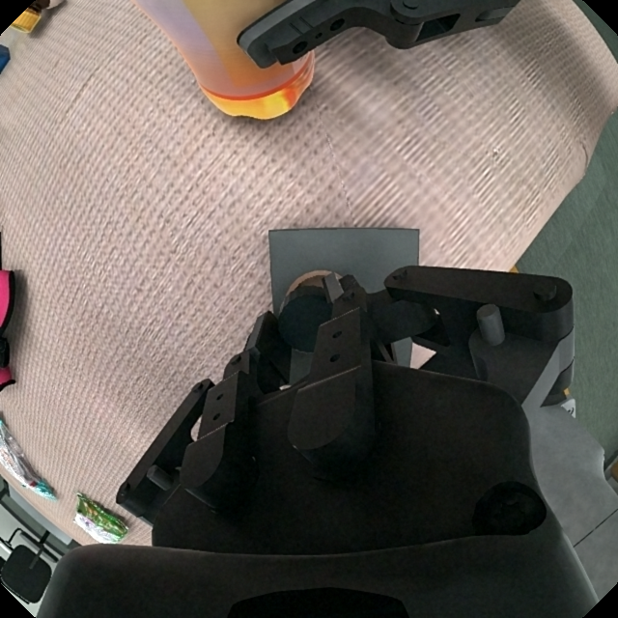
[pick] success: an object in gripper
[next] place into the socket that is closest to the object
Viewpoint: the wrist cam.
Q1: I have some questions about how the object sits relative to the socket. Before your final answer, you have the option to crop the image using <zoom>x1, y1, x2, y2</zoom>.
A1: <zoom>220, 230, 390, 400</zoom>
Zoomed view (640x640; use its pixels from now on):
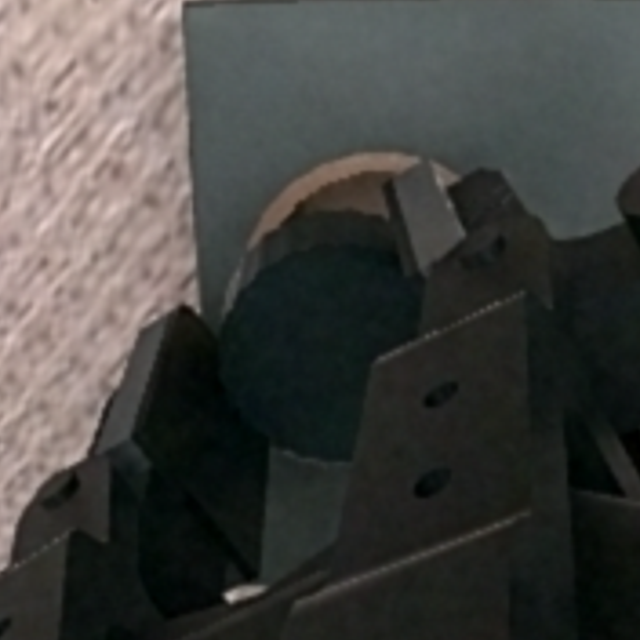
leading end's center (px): (339, 318)
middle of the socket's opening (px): (380, 290)
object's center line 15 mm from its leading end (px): (340, 364)
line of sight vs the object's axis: 22 degrees
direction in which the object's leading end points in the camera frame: [0.00, -0.36, 0.93]

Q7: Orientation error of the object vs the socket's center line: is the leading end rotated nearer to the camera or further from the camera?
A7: nearer

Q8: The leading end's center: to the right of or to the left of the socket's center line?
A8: left
